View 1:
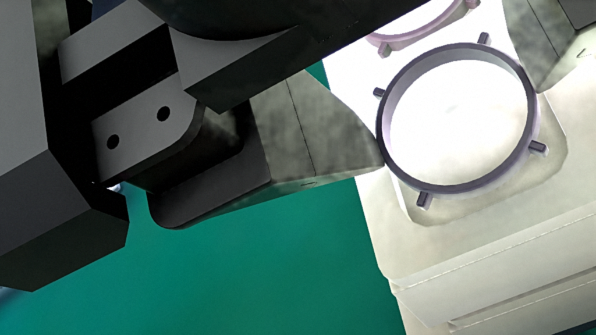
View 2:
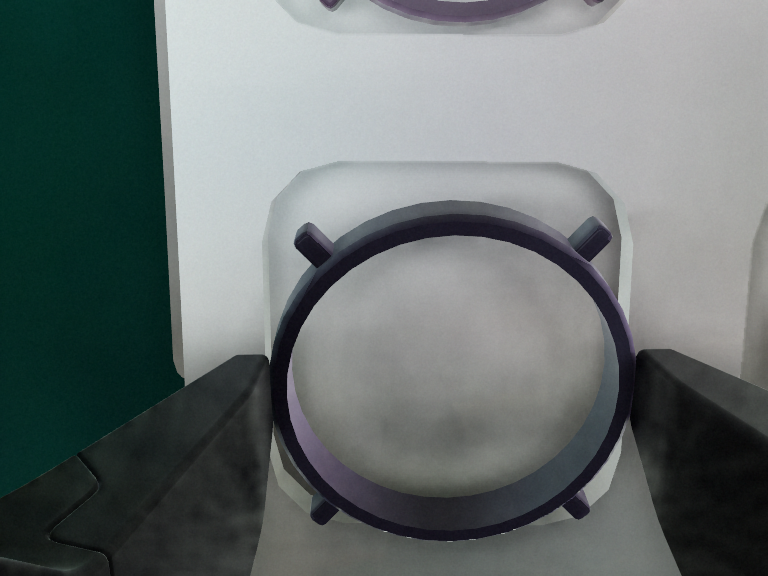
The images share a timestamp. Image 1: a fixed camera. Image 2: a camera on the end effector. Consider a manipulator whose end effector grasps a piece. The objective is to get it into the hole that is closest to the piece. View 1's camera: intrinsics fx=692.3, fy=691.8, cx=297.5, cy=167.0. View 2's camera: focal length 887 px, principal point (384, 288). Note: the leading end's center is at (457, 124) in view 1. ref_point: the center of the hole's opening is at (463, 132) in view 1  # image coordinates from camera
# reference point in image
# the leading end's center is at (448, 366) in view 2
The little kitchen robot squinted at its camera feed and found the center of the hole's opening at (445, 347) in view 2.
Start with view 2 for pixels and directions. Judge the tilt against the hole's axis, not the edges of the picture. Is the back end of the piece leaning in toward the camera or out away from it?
away
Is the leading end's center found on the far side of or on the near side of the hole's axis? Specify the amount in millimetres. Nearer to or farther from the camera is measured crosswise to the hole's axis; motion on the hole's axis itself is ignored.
Far side, 1 mm
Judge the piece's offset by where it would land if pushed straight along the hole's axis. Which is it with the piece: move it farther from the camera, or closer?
Move it closer to the camera, 1 mm.
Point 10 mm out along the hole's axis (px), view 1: (452, 115)
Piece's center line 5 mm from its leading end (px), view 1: (453, 118)
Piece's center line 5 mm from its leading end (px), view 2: (451, 383)
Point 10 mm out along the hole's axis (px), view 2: (450, 367)
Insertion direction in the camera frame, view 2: [0.01, -0.19, 0.98]
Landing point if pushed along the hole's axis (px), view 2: (445, 354)
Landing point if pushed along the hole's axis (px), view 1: (464, 134)
